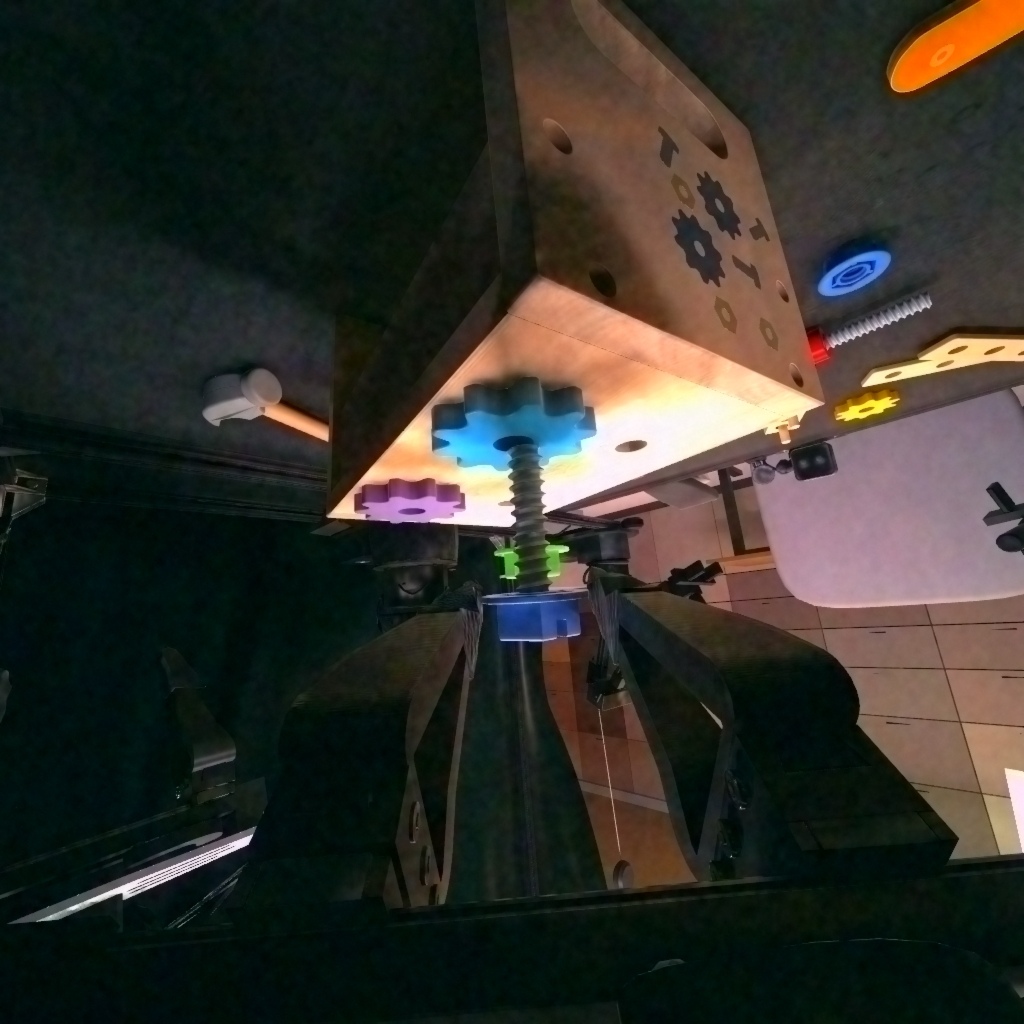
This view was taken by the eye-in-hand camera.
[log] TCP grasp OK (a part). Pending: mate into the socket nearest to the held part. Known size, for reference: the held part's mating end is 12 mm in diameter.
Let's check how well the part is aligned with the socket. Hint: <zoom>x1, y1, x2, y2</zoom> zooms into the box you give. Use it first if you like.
<zoom>420, 400, 630, 610</zoom>
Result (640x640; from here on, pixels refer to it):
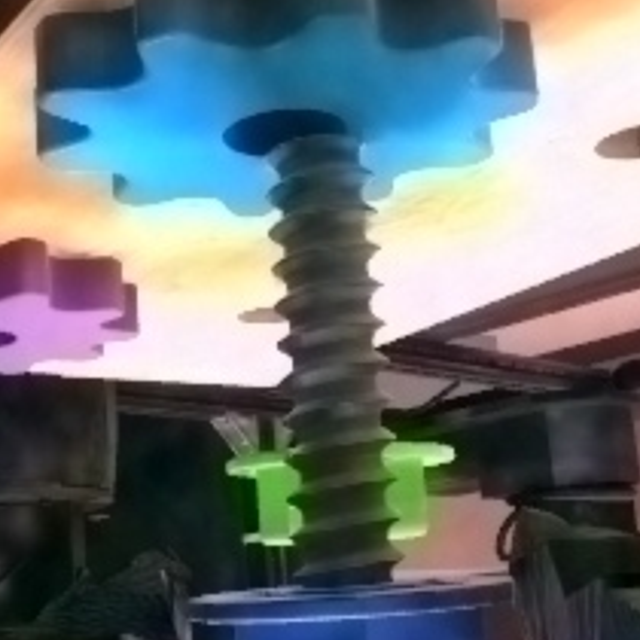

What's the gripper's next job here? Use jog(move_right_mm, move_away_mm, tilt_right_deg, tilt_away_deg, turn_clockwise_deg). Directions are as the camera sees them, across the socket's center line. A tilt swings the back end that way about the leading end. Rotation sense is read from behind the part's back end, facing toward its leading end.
jog(-2.9, 0.0, 1, -5, 0)
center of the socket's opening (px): (284, 134)
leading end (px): (312, 145)
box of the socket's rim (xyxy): [223, 109, 346, 157]
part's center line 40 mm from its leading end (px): (340, 521)
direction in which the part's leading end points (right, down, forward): [-0.07, -0.99, 0.15]
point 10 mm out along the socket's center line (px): (292, 222)
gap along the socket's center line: 1.6 mm
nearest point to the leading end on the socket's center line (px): (285, 148)
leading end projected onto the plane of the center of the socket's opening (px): (311, 132)
